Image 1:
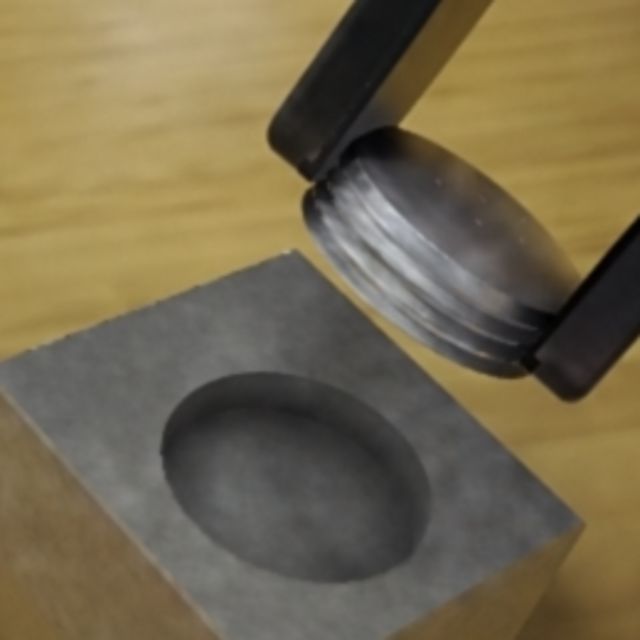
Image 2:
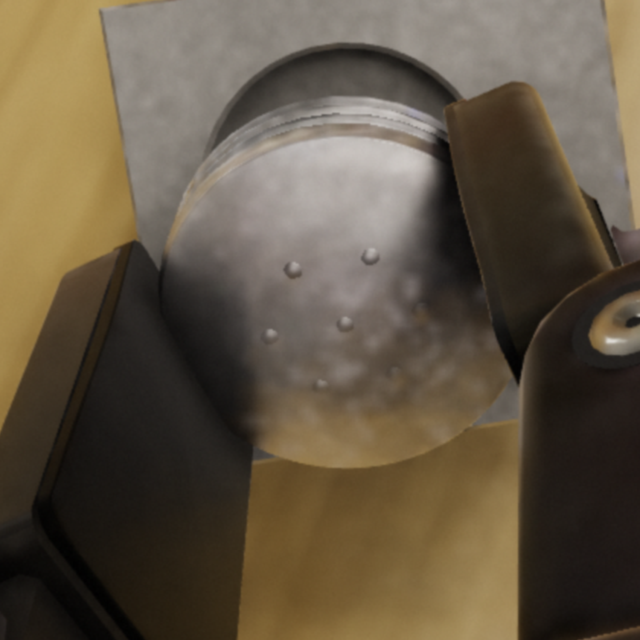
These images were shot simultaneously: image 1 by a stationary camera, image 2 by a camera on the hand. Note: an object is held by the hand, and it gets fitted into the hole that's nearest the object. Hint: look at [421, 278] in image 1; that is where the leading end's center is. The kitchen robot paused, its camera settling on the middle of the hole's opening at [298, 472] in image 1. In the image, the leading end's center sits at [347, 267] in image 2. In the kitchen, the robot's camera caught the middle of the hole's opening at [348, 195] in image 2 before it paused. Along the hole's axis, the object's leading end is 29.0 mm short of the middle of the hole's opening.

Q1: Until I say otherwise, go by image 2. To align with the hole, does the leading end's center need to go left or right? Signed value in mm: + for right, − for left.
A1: 0.2

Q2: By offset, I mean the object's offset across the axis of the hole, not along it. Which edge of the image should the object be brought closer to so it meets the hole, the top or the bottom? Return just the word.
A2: top

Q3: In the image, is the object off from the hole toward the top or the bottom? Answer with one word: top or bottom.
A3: bottom

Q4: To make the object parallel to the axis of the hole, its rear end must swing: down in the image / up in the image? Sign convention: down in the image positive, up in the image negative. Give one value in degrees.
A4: -20
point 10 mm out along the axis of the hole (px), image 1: [324, 412]
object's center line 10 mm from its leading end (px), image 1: [479, 204]
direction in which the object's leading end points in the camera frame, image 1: [-0.52, 0.68, 0.52]
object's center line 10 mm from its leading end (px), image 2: [346, 320]
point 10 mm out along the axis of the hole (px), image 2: [349, 197]
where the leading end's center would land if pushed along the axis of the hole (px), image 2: [346, 246]
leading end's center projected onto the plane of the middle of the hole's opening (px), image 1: [337, 462]
